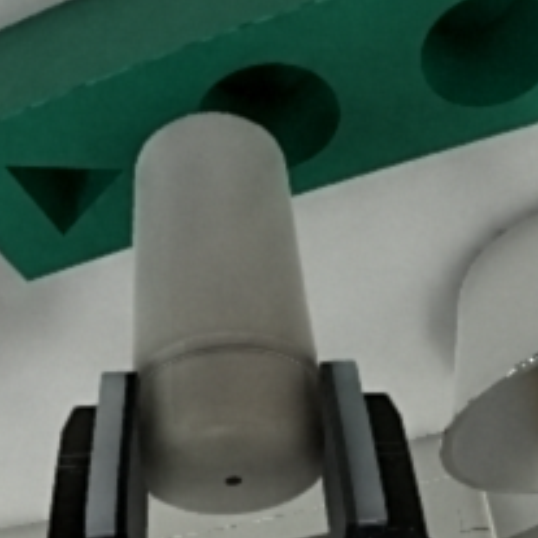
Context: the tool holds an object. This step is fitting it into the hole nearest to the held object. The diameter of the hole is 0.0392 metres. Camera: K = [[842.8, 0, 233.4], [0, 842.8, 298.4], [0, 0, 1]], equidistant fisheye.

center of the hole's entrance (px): [268, 120]
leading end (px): [210, 167]
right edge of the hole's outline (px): [340, 113]
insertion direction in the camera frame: [-0.07, -0.80, 0.59]
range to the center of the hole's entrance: 22.8 cm
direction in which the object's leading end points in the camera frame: [-0.06, -0.76, 0.65]
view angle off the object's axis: 41°
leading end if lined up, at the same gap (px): [276, 174]
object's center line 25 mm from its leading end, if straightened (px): [216, 244]
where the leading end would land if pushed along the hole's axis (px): [205, 113]
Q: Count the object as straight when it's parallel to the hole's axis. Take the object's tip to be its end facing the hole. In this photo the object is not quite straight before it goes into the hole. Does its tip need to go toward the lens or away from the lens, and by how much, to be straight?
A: Toward the lens, 4°
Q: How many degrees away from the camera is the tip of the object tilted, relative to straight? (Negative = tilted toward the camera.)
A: 4°
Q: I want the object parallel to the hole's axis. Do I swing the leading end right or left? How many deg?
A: 0°
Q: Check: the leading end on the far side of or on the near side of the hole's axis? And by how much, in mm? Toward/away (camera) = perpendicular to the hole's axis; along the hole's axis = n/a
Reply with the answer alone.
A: 5.1 mm to the near side
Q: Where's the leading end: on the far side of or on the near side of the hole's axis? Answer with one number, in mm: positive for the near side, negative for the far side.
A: +5.1
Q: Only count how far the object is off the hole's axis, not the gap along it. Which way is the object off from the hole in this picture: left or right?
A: left
